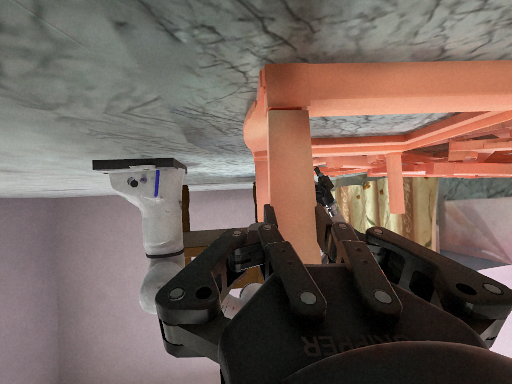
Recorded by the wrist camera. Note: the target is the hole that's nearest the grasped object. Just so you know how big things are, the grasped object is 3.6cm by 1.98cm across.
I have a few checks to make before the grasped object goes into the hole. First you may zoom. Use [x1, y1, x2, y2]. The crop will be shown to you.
[180, 40, 420, 280]
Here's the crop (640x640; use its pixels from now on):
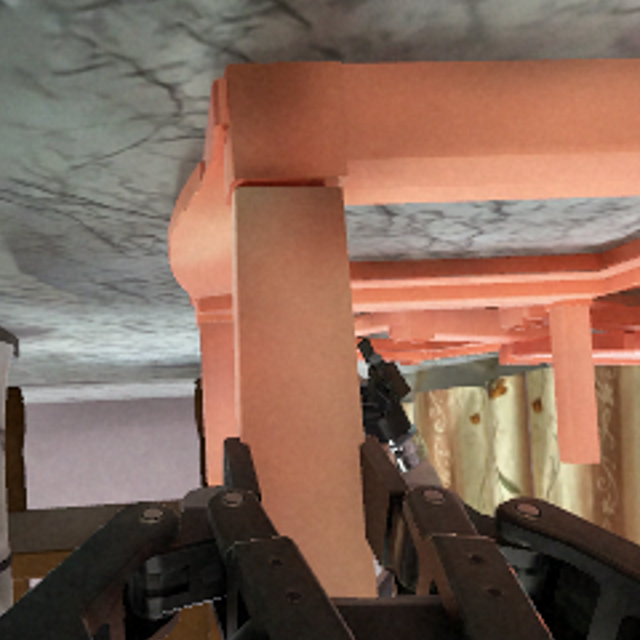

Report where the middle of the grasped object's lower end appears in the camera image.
[284, 205]

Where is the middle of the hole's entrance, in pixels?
[284, 192]

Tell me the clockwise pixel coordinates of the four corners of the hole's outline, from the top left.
[236, 181], [344, 178], [327, 201], [230, 204]

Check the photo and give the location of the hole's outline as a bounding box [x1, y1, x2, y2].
[230, 178, 344, 204]

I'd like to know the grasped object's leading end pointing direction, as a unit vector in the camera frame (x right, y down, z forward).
[-0.01, -0.97, 0.26]

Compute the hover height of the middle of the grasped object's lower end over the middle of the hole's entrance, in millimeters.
7.9 mm

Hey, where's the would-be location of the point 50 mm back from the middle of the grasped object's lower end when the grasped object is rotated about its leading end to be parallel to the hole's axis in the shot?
[293, 350]

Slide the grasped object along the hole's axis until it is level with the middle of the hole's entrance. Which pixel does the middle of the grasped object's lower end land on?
[283, 182]

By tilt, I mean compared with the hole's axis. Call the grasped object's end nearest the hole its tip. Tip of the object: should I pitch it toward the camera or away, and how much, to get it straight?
Toward, 14°

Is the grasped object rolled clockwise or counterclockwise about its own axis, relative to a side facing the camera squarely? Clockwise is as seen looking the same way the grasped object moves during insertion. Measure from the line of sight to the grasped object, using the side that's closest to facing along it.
clockwise

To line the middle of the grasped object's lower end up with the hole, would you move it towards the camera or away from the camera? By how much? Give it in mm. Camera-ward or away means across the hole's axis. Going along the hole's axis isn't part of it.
Unclear from this view: somewhere between 3.0 mm away and 13.0 mm away. I'd look again from closer, or from another side.

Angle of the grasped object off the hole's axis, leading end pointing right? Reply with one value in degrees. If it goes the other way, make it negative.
0

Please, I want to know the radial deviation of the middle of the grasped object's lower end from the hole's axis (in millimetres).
8.4 mm
